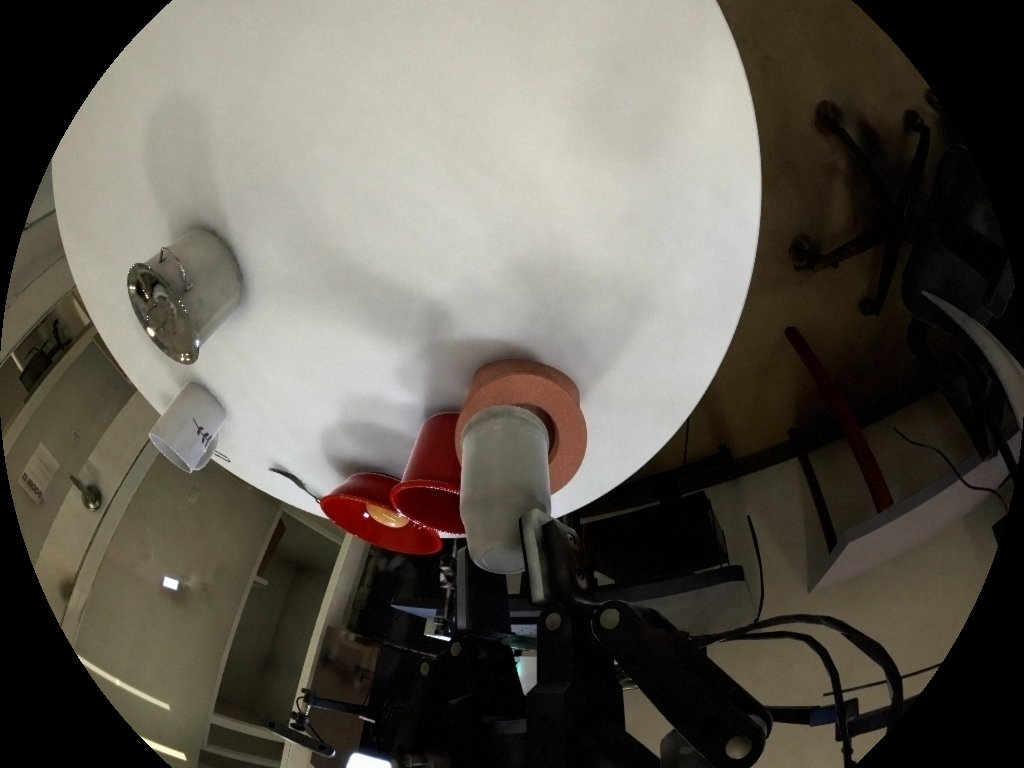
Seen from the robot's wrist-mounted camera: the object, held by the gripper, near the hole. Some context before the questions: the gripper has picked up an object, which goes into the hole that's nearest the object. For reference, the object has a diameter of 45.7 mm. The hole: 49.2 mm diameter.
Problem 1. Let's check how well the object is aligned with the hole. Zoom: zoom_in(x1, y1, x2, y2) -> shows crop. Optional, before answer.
zoom_in(350, 330, 630, 610)
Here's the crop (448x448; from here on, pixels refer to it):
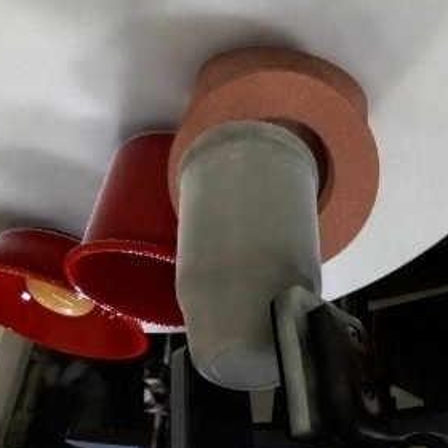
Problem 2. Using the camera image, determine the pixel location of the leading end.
[247, 177]
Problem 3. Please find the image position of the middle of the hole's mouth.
[275, 176]
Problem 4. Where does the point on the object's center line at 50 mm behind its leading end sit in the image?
[249, 296]
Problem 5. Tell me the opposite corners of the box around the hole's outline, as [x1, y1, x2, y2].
[214, 116, 335, 234]
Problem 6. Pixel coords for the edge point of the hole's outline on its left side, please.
[214, 177]
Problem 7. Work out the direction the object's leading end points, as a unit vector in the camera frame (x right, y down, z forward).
[-0.02, -0.50, 0.87]
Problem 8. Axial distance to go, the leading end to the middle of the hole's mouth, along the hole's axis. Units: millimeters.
Hard to tell from nearly end-on: about 24 to 48 mm. A side view would help.
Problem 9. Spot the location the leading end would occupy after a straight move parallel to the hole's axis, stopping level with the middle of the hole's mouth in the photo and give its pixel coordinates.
[246, 156]
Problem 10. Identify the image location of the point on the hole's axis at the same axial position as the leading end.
[283, 202]
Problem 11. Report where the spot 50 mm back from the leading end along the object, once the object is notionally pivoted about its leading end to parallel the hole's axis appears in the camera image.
[251, 218]
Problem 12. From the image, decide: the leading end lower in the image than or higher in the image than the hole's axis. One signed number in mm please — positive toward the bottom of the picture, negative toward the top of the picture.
-8.6
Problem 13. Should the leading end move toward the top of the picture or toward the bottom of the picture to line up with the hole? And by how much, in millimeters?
down, 8.6 mm
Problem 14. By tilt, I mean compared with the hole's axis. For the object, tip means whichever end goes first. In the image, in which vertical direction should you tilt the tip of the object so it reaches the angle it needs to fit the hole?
Down
